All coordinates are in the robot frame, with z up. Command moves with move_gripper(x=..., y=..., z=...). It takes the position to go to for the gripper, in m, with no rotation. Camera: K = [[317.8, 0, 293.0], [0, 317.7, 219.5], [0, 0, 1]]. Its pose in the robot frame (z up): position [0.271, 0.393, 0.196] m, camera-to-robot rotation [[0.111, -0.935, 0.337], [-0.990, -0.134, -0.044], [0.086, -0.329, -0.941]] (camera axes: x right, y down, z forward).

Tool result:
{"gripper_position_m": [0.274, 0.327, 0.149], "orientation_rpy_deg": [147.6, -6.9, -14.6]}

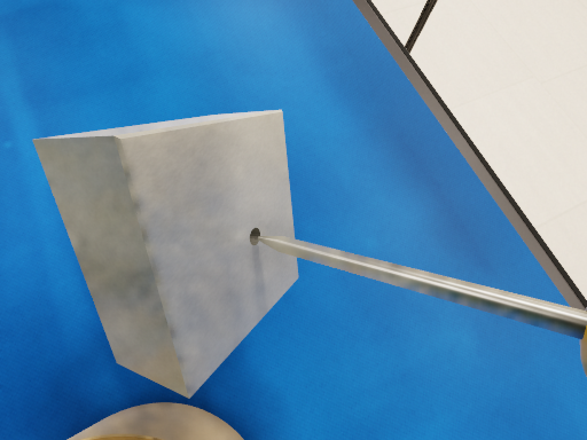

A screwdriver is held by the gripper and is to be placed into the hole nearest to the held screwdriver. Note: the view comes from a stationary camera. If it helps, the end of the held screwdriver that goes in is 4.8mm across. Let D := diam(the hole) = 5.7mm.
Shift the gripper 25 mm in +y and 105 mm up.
move_gripper(x=0.274, y=0.352, z=0.254)
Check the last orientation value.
[147.6, -6.9, -14.6]
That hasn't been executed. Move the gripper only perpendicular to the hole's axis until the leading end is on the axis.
move_gripper(x=0.274, y=0.327, z=0.149)
